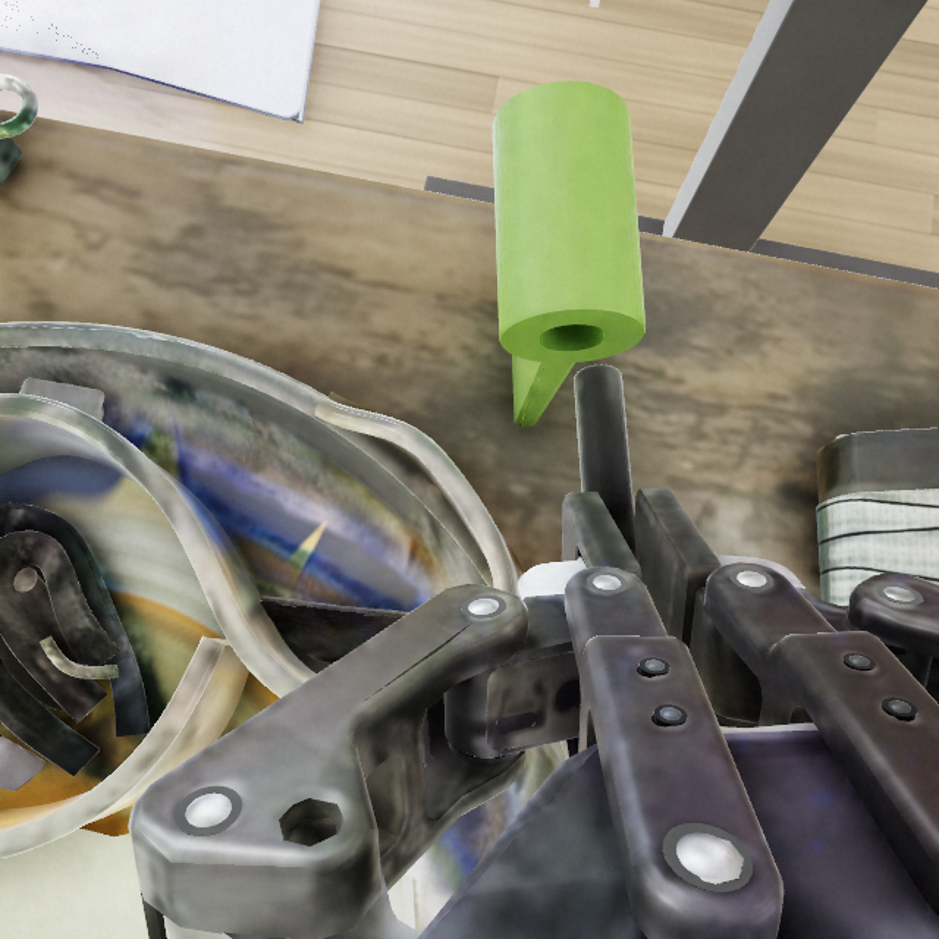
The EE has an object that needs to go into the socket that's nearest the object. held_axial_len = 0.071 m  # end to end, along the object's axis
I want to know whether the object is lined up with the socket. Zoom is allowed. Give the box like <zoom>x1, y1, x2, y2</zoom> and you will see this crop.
<zoom>490, 250, 820, 580</zoom>
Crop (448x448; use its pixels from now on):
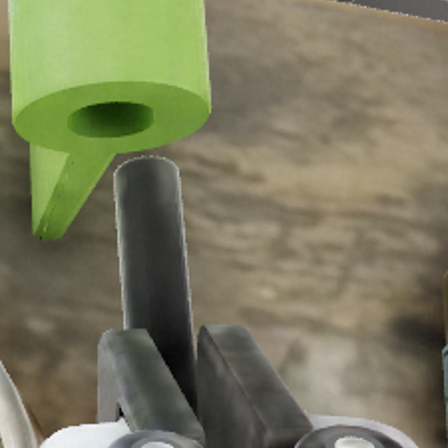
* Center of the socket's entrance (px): (111, 120)
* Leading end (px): (145, 165)
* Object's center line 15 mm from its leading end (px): (152, 257)
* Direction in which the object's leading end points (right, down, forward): [-0.04, -0.97, 0.26]
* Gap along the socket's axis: 9 mm
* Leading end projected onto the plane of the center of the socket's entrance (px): (142, 111)
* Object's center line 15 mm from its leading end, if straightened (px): (150, 258)

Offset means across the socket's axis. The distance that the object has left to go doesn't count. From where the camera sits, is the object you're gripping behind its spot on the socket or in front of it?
In front

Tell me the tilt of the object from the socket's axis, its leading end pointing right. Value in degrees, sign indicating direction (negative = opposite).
-1.0
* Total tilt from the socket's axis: 1.9 degrees
